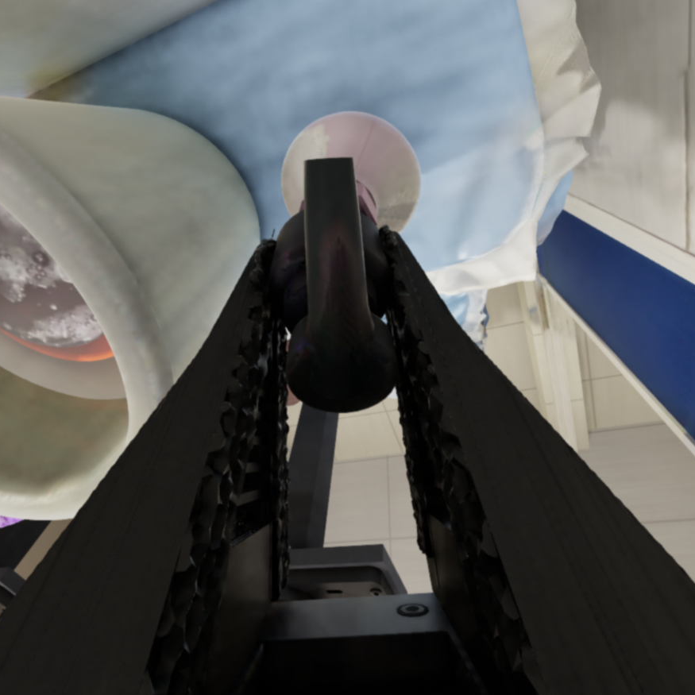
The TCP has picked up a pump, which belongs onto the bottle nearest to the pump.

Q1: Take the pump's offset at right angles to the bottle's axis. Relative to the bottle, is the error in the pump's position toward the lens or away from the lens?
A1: Away from the lens

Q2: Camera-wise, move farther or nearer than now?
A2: Nearer

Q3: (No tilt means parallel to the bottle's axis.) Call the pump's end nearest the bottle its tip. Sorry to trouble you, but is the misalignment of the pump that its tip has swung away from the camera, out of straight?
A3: No

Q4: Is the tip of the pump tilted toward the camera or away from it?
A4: toward

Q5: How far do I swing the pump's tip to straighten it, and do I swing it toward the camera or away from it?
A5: 5.1°, away from the camera

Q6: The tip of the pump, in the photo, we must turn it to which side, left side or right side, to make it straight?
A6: right

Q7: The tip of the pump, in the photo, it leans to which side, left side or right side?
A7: left

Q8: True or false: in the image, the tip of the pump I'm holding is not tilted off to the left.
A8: False
